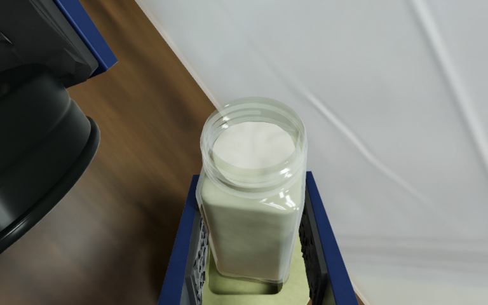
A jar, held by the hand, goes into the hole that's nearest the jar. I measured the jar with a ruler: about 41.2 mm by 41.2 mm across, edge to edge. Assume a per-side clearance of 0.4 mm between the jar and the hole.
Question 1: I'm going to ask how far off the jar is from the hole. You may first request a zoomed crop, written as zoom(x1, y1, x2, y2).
zoom(120, 5, 420, 305)
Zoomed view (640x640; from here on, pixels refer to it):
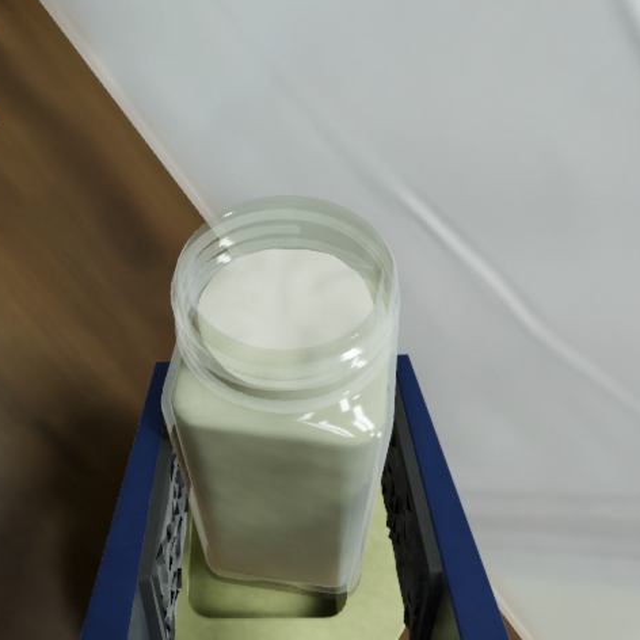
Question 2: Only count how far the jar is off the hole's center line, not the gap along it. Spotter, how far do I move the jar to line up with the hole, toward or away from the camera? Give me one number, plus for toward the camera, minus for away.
+5.6 mm
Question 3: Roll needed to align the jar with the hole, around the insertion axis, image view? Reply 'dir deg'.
ccw 11
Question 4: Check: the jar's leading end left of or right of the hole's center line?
right
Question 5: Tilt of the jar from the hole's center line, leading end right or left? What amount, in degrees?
right, 6°
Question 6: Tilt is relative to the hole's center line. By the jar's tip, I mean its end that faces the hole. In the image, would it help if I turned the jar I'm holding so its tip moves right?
No
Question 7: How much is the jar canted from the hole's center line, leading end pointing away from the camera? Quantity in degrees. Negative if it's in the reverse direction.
4
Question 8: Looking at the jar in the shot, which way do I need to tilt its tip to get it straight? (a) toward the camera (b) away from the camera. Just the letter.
a
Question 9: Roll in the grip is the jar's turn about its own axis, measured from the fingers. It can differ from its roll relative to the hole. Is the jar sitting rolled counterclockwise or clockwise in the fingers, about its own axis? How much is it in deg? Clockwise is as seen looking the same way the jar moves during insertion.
clockwise, 10°
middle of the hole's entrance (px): [266, 538]
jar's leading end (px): [289, 514]
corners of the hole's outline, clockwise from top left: [193, 469], [334, 471], [349, 618], [185, 618]
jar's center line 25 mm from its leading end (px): [288, 473]
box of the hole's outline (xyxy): [185, 469, 349, 618]
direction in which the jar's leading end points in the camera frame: [0.03, 0.63, 0.78]
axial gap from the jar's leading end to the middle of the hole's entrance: 5.9 mm
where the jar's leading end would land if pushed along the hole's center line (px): [286, 523]
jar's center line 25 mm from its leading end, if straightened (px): [299, 469]
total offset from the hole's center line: 7.4 mm
